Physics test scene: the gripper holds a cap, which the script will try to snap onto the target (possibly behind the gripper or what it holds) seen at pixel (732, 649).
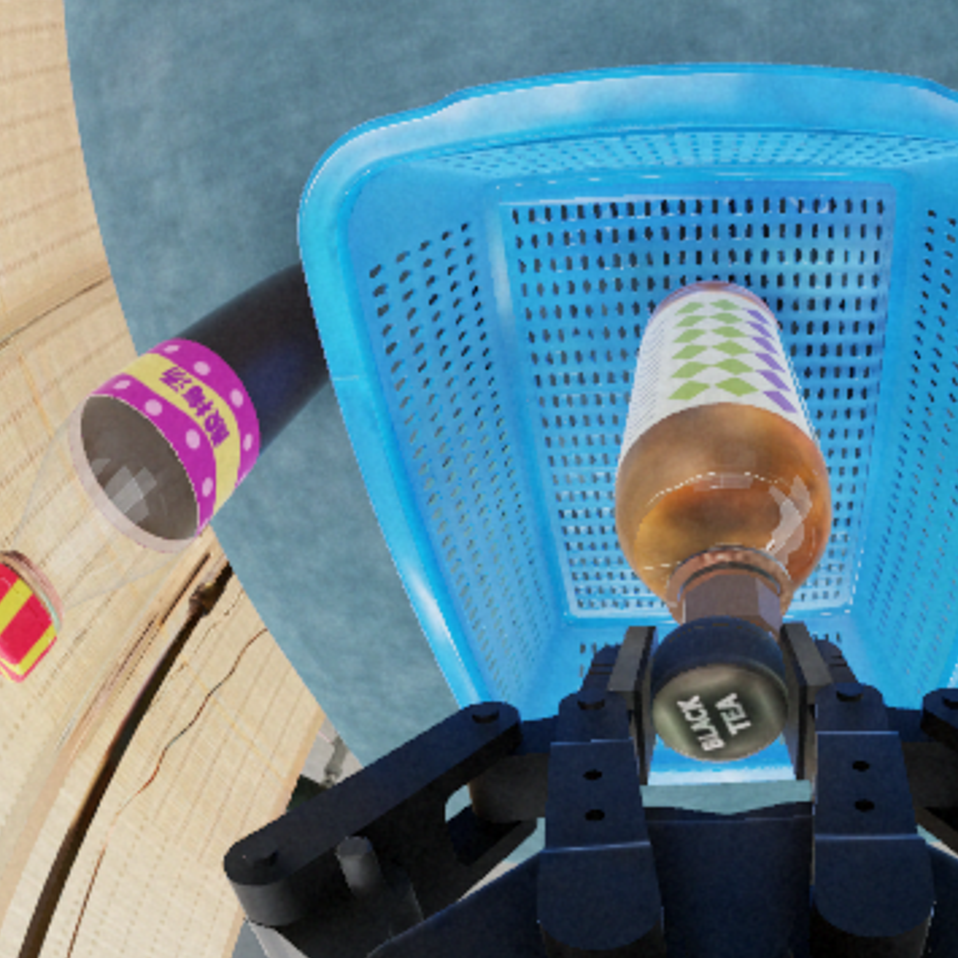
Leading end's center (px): (717, 669)
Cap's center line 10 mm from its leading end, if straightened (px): (719, 705)
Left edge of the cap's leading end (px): (651, 672)

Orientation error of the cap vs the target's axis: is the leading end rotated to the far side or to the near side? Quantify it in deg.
12° to the far side

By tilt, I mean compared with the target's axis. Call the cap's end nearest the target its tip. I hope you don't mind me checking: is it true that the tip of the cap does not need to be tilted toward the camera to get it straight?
No
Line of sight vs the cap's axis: 39°
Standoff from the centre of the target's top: 5.8 mm
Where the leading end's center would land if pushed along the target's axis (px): (717, 650)
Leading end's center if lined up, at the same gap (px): (733, 668)

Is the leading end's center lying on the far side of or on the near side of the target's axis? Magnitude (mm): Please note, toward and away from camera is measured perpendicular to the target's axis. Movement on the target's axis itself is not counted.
0.1 mm to the far side

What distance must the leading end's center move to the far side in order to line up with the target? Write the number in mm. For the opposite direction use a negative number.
-0.1
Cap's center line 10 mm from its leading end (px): (718, 698)
